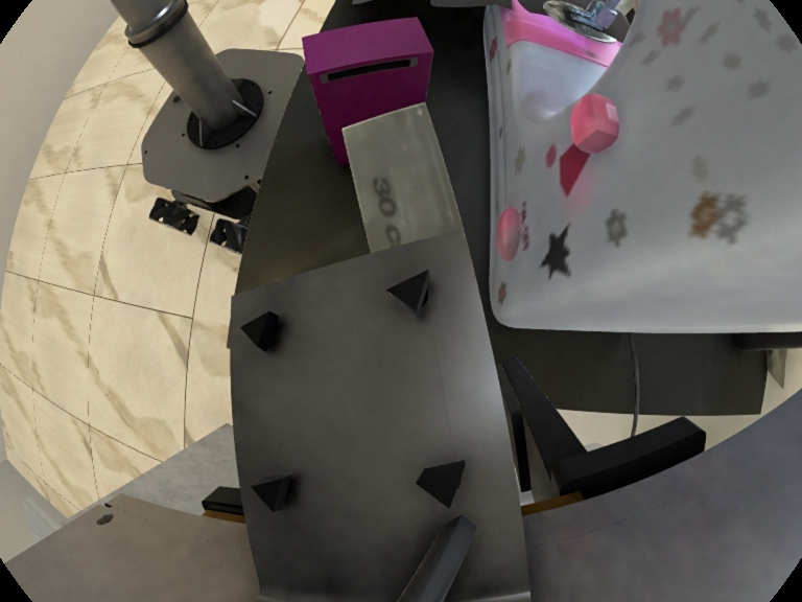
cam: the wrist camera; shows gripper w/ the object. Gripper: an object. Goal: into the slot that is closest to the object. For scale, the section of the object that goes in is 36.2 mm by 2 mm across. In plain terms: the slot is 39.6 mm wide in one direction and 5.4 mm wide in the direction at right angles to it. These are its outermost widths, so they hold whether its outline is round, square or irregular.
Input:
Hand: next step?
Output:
Swing the object's back end 5° to the near side, pivoting on its leading end. Twist it 14° clockwise, as seen from its back end. Shift the object 4 mm to the far side. Then guide it straight in.
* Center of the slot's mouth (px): [369, 69]
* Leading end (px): [382, 115]
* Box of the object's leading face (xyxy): [341, 101, 425, 130]
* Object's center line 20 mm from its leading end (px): [394, 156]
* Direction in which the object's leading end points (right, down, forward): [-0.24, -0.97, -0.04]
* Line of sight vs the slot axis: 46°
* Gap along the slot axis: 32 mm
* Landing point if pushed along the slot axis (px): [367, 63]
